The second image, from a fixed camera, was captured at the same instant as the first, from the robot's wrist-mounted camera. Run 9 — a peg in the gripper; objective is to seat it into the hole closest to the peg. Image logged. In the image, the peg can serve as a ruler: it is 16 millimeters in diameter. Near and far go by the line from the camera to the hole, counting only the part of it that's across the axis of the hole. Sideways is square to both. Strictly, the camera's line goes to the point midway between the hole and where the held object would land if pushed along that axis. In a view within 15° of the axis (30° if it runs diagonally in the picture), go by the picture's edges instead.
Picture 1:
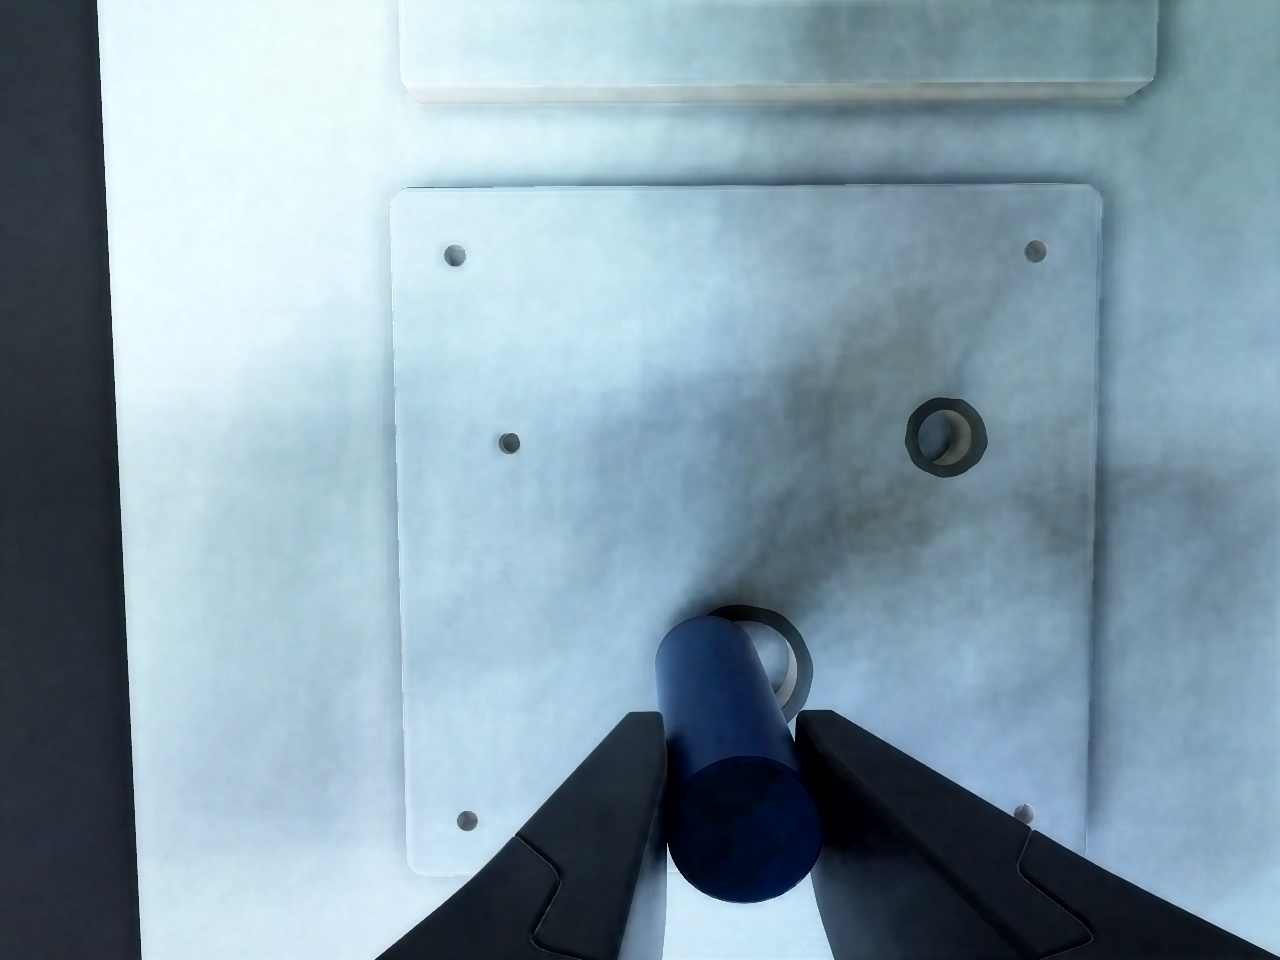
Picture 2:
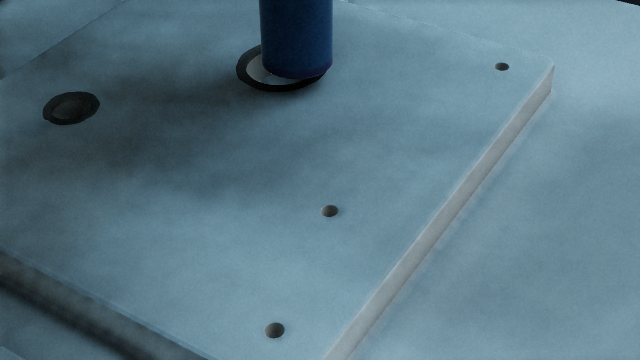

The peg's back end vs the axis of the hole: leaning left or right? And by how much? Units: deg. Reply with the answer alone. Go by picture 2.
3° right
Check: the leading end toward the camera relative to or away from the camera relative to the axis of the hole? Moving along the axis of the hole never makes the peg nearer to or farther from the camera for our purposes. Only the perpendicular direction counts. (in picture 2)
toward
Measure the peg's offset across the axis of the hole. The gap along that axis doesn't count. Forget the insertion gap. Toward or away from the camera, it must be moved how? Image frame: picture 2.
Away from the camera
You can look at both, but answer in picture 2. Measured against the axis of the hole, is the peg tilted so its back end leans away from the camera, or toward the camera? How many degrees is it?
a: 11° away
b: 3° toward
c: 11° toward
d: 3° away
d
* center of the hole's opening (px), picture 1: (744, 673)
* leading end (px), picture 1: (706, 664)
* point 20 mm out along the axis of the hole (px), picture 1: (763, 714)
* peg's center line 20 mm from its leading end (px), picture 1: (718, 716)
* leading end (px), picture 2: (297, 62)
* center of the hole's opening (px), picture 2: (282, 64)
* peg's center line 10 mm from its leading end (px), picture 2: (296, 22)
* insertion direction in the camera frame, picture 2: [0.05, 0.76, 0.65]
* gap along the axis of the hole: 4.0 mm
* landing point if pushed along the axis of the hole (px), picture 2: (298, 77)
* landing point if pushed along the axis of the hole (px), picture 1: (704, 657)
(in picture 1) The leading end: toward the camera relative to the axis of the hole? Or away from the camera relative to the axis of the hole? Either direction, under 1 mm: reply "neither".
toward
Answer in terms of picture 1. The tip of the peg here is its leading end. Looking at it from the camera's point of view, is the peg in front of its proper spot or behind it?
front
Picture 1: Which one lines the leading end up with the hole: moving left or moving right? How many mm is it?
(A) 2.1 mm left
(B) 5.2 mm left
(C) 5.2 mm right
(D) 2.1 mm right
C
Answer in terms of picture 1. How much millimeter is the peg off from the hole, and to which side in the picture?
5.2 mm to the left
